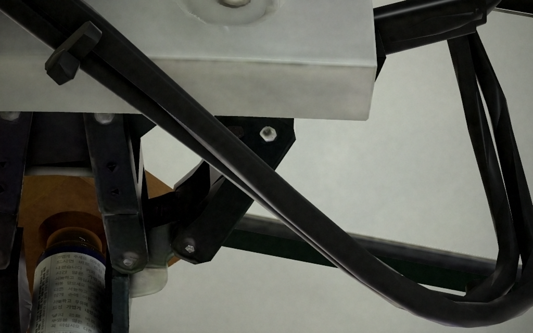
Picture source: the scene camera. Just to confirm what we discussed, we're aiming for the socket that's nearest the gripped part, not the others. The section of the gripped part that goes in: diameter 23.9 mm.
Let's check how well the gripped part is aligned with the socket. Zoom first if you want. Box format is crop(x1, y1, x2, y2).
crop(0, 133, 200, 333)
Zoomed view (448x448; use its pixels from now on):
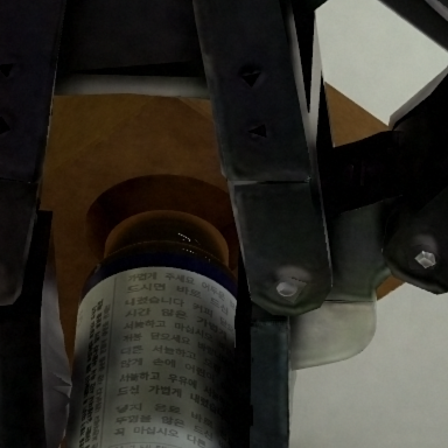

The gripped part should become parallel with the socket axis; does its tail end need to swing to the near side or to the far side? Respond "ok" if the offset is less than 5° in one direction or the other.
ok

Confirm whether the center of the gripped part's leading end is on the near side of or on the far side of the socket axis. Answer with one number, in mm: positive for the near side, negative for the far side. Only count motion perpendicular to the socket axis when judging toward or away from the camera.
+0.6

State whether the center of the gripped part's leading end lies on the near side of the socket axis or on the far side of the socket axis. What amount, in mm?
near side, 0.6 mm

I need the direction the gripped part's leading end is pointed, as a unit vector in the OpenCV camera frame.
[-0.02, -0.70, 0.71]

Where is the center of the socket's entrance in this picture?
(168, 232)

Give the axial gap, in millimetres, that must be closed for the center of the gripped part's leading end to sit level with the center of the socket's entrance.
4.6 mm

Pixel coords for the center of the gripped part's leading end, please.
(166, 252)

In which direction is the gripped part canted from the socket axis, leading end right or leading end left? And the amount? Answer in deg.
0°

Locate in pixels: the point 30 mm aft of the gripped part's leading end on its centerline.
(154, 407)

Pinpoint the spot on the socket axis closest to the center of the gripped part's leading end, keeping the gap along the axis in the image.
(166, 255)

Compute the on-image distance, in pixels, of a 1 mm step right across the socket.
6.8

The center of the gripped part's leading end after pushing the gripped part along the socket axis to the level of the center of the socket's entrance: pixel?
(168, 229)
